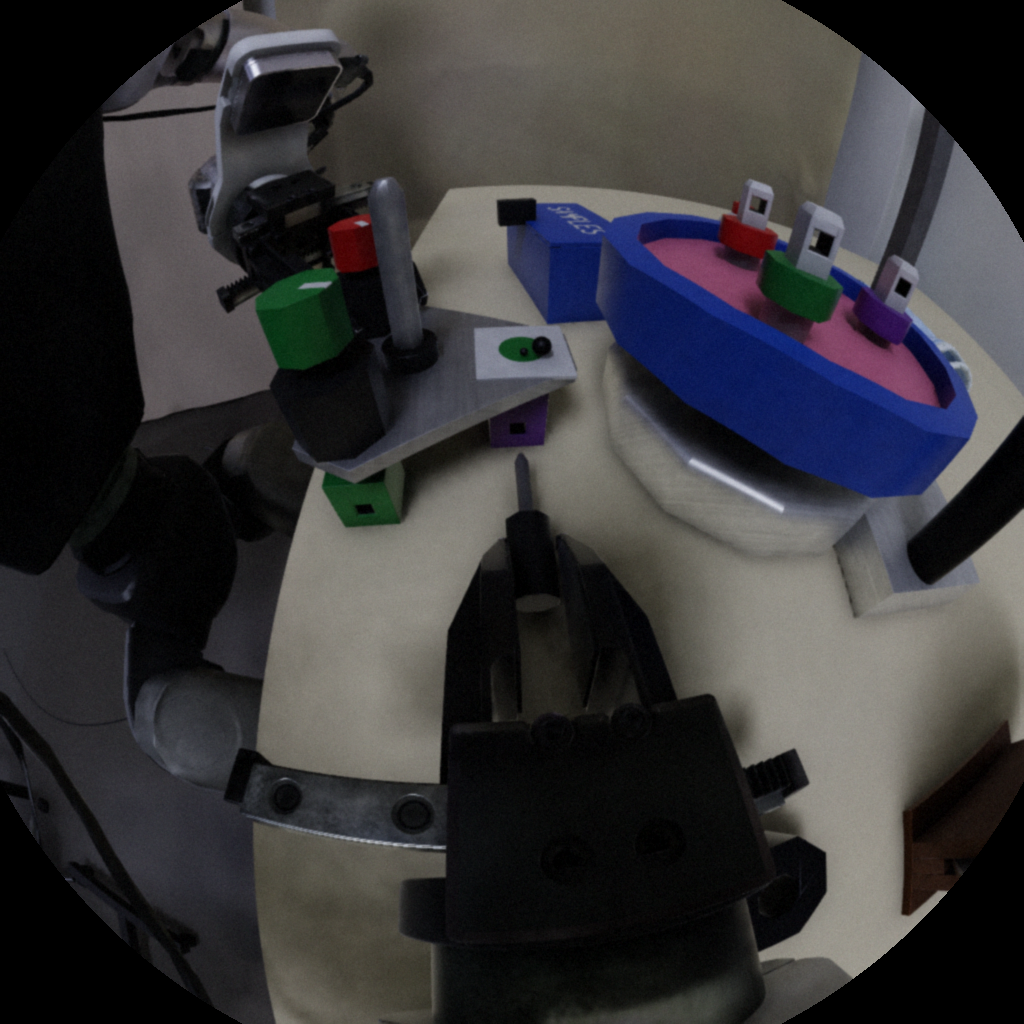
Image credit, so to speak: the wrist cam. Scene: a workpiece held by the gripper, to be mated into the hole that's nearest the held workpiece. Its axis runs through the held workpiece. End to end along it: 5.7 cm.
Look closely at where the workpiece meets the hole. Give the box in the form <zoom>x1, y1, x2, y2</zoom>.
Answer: <zoom>430, 370, 580, 520</zoom>
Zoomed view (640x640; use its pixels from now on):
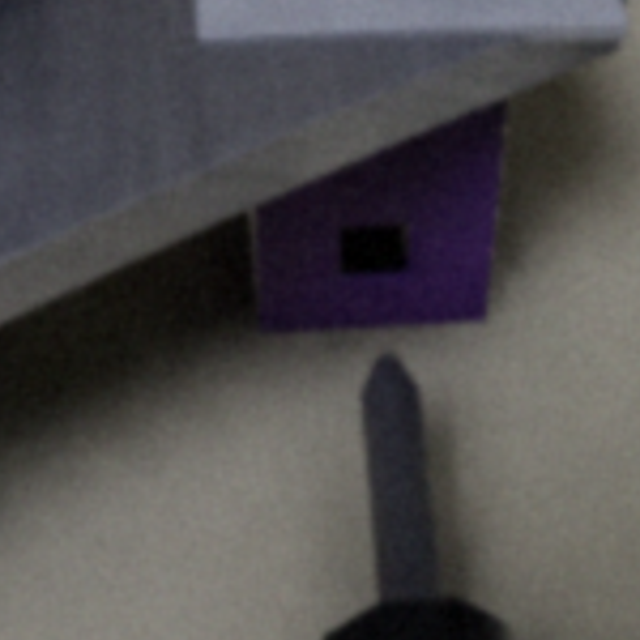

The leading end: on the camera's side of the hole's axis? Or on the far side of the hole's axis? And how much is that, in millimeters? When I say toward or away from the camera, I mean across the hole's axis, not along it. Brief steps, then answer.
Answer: Leading end at (386, 359), hole at (375, 254)
Gap along the axis ≈ 15.3 mm
Pushed straight in, it lands at (369, 235)
Its miss has a component of 19.0 px towards the camera
Scale that way ≈ 7.76 px/mm
Offset = 19.0 / 7.76 = 2.4 mm
Answer: 2.4 mm to the camera's side

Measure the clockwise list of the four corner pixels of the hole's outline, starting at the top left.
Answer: (341, 231), (409, 227), (408, 275), (342, 280)

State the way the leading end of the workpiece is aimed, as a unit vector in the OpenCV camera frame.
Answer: [-0.06, -0.83, 0.56]

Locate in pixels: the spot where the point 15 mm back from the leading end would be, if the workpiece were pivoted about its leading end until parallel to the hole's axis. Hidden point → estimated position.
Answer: (405, 499)

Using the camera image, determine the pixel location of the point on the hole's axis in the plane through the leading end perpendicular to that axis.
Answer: (392, 377)

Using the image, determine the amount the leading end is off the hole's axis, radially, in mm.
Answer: 2.5

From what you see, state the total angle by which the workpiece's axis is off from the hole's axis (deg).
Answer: 1
